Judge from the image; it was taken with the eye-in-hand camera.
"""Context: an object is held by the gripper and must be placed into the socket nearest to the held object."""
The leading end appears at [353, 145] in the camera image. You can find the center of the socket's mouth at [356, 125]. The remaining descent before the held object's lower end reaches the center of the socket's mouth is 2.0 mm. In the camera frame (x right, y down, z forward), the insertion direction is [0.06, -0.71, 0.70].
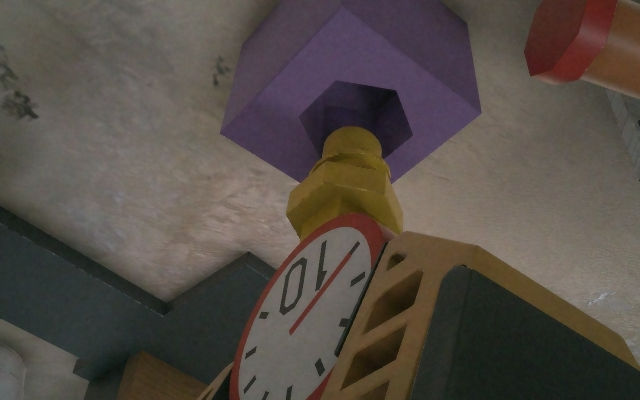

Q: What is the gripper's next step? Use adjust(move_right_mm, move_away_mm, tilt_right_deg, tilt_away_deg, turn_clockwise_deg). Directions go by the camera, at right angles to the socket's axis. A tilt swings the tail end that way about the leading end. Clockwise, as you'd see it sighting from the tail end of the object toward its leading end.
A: adjust(0.6, -5.0, 2, 1, 0)
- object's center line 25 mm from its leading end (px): [345, 213]
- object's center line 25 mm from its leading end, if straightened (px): [350, 215]
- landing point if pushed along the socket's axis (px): [353, 140]
